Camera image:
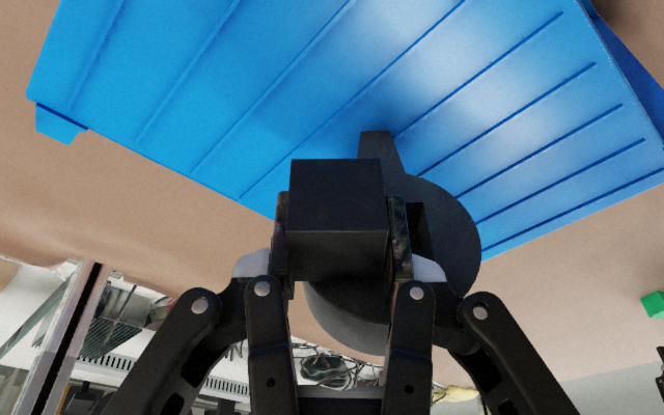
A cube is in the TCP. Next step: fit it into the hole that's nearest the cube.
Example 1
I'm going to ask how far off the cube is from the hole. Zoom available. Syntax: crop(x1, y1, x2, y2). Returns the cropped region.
crop(180, 75, 520, 415)
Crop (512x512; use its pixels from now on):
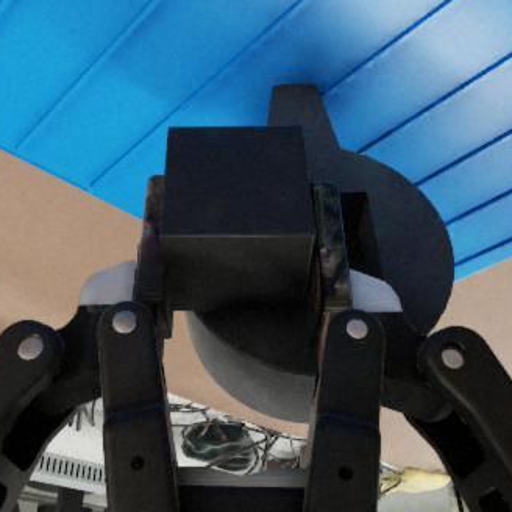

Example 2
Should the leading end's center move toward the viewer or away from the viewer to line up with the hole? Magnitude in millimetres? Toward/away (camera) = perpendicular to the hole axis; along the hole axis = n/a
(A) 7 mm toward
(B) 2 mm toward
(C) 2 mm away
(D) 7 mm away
D

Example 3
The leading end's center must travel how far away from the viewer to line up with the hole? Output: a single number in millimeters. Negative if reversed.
7

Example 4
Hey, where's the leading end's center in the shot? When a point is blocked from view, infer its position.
[236, 256]

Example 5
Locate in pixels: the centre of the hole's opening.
[312, 243]

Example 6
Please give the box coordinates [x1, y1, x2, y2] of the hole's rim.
[246, 191, 387, 301]

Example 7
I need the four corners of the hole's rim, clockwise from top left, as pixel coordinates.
[246, 195], [367, 191], [387, 297], [250, 301]

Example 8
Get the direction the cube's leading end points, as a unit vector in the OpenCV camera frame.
[0.01, 0.63, 0.78]

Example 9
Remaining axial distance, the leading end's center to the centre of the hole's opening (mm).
2 mm

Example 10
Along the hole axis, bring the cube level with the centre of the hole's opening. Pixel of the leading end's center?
[236, 260]

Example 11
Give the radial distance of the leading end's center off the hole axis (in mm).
23 mm
